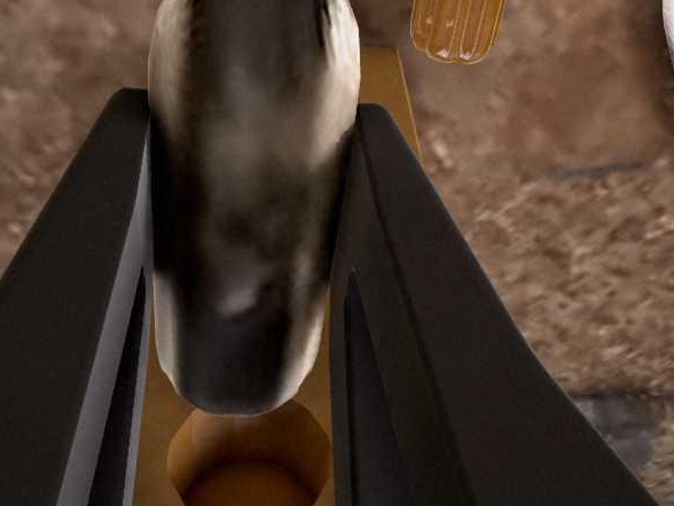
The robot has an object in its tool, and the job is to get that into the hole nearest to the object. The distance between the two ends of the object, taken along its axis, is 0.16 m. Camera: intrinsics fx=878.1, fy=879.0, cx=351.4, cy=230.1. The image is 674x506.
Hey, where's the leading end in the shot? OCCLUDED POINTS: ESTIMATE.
(237, 371)
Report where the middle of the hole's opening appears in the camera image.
(251, 456)
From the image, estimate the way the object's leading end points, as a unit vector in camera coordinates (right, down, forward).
[-0.12, 0.72, 0.68]
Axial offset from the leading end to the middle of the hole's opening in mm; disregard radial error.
17 mm
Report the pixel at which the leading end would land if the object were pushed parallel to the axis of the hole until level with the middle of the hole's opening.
(234, 452)
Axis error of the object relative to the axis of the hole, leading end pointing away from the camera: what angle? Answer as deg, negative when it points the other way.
0
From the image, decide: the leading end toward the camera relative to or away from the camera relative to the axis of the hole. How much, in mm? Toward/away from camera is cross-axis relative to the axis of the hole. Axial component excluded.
Away, 1 mm
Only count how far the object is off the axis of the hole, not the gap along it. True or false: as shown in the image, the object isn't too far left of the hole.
False
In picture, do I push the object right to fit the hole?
Yes
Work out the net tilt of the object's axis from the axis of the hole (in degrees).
1°
